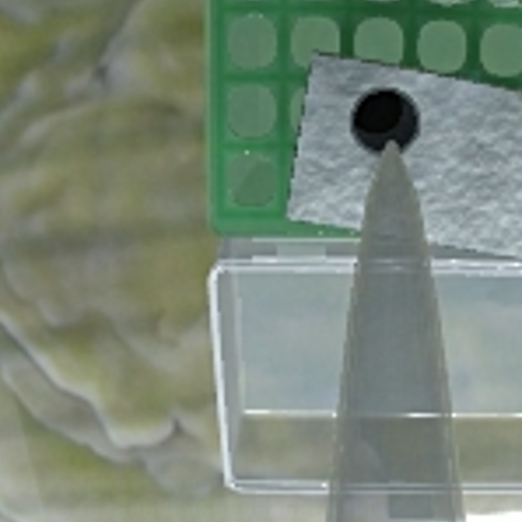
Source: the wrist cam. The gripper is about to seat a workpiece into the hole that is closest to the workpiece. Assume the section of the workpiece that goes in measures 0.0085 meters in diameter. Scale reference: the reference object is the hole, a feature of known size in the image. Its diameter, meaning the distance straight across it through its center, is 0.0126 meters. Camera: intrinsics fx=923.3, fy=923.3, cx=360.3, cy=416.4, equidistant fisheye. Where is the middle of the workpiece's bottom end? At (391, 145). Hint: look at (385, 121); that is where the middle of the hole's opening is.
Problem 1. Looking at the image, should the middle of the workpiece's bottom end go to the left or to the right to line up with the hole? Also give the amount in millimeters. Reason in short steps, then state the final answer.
Leading end at (391, 145), hole at (385, 121)
Gap along the axis ≈ 9.6 mm
Pushed straight in, it lands at (388, 140)
Its miss has a component of 3.2 px to the right
Scale that way ≈ 4.98 px/mm
Offset = 3.2 / 4.98 = 0.6 mm
=> left, 0.6 mm

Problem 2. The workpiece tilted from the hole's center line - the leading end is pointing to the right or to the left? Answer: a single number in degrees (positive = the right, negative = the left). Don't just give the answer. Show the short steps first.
Leading end at (391, 145)
50 mm back along its center line: (392, 233)
If it were straight, that would be at (414, 184)
The difference has a component of 20.8 px to the left
At about 7.13 px/mm, that's 20.8 / 7.13 = 2.9 mm
Its back end leans asin(2.9 / 50) = 3° that way, so its leading end points to the right
=> 3

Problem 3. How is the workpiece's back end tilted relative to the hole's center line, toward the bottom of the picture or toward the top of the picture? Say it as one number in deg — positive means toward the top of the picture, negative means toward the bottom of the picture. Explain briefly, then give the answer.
Leading end at (391, 145)
50 mm back along its center line: (392, 233)
If it were straight, that would be at (414, 184)
The difference has a component of 49.9 px toward the bottom of the picture
At about 6.98 px/mm, that's 49.9 / 6.98 = 7.1 mm
Its back end leans asin(7.1 / 50) = 8° that way, so its leading end points toward the top of the picture
=> -8

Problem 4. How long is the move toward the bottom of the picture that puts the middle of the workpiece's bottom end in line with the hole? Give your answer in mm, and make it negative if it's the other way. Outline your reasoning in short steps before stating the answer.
Leading end at (391, 145), hole at (385, 121)
Gap along the axis ≈ 9.6 mm
Pushed straight in, it lands at (388, 140)
Its miss has a component of 18.9 px toward the bottom of the picture
Scale that way ≈ 4.89 px/mm
Offset = 18.9 / 4.89 = 3.9 mm
=> -3.9

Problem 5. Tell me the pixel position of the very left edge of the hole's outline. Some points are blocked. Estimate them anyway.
(353, 121)

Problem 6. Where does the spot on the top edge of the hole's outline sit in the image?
(385, 90)

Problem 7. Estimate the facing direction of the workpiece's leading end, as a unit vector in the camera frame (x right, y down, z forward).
[0.03, -0.52, 0.85]
